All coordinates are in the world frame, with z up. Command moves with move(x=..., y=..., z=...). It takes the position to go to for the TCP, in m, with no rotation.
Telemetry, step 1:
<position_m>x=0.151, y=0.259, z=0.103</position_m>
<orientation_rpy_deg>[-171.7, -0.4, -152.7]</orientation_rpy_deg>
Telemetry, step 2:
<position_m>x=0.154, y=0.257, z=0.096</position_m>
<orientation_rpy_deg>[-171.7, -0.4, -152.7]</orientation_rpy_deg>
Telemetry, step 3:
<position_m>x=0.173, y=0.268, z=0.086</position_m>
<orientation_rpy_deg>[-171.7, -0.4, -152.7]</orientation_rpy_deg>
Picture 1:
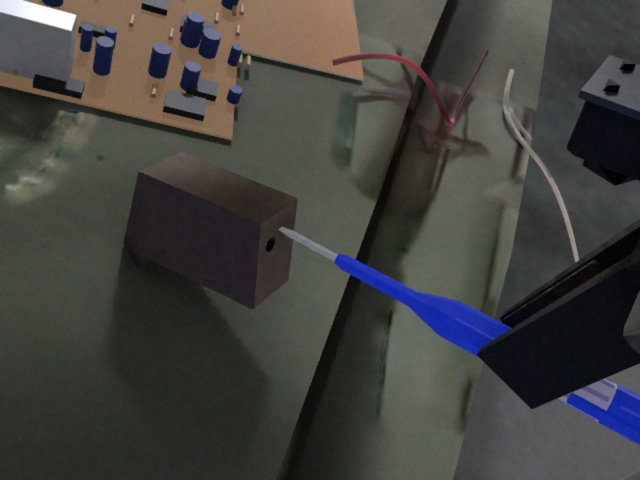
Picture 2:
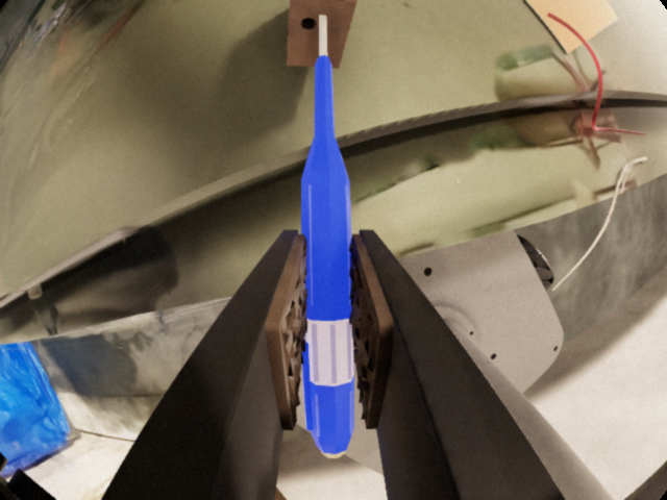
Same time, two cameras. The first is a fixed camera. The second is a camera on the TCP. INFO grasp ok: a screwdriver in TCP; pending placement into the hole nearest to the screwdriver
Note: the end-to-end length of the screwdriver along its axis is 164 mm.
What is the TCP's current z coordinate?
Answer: 0.086
